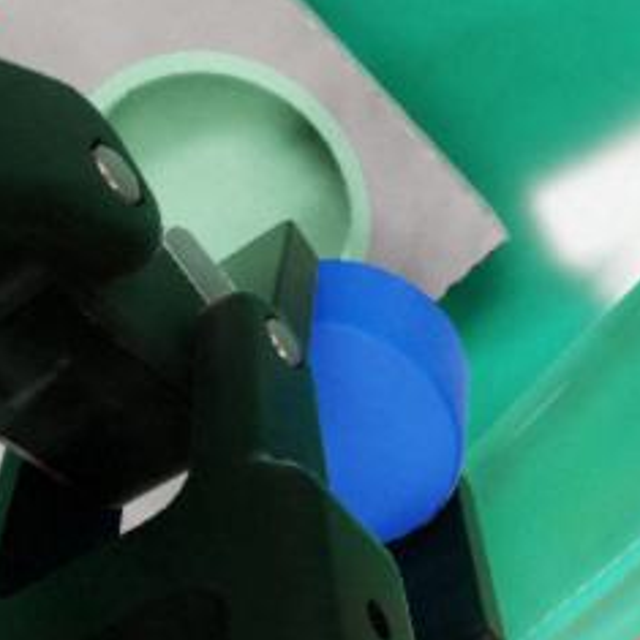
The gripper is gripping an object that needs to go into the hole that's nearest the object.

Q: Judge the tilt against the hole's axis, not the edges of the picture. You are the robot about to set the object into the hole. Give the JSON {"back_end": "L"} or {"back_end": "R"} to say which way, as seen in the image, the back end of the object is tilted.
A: {"back_end": "L"}
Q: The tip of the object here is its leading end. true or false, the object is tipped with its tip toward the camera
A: true
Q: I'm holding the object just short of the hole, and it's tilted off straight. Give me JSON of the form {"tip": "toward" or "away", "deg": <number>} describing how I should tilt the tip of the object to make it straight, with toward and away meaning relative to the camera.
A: {"tip": "away", "deg": 8}
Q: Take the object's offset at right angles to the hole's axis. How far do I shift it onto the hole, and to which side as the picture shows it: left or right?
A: 23.1 mm to the left
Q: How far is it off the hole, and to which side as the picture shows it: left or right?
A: 23.1 mm to the right
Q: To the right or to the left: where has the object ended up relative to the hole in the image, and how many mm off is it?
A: To the right, 23.1 mm
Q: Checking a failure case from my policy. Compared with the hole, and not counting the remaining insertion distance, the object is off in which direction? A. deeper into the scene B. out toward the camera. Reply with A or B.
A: A
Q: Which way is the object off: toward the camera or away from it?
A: Away from the camera, 16.4 mm.
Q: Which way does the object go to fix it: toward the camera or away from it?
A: Toward the camera, 16.4 mm.
